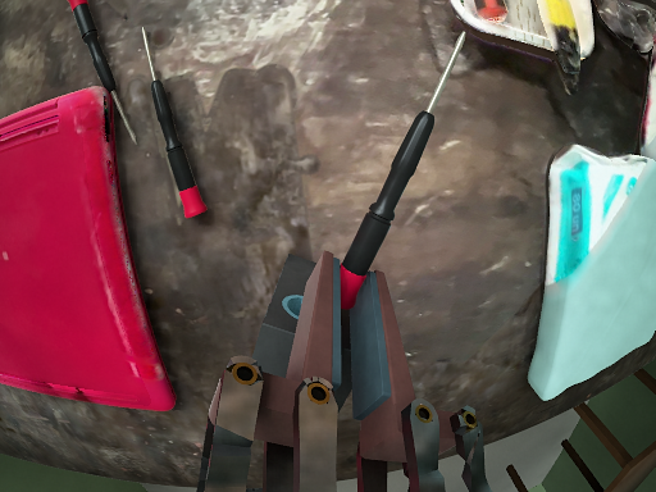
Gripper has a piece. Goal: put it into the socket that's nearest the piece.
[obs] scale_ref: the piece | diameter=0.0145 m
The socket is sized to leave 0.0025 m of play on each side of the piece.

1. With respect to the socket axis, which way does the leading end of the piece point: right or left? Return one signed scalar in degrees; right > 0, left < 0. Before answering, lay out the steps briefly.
Leading end at (338, 300)
50 mm back along its center line: (391, 193)
If it were straight, that would be at (382, 189)
The difference has a component of 9.2 px right
At about 2.58 px/mm, that's 9.2 / 2.58 = 3.6 mm
Its rear end leans asin(3.6 / 50) = 4° that way, so its leading end points left
=> -4

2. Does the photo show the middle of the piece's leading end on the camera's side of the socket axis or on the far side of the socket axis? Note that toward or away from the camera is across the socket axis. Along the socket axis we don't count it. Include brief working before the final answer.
Leading end at (338, 300), socket at (308, 309)
Gap along the axis ≈ 11.3 mm
Pushed straight in, it lands at (329, 321)
Its miss has a component of 3.6 px towards the camera
Scale that way ≈ 1.05 px/mm
Offset = 3.6 / 1.05 = 3.4 mm
=> camera's side
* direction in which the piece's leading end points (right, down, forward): [-0.40, 0.87, 0.30]
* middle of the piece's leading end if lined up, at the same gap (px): (316, 287)
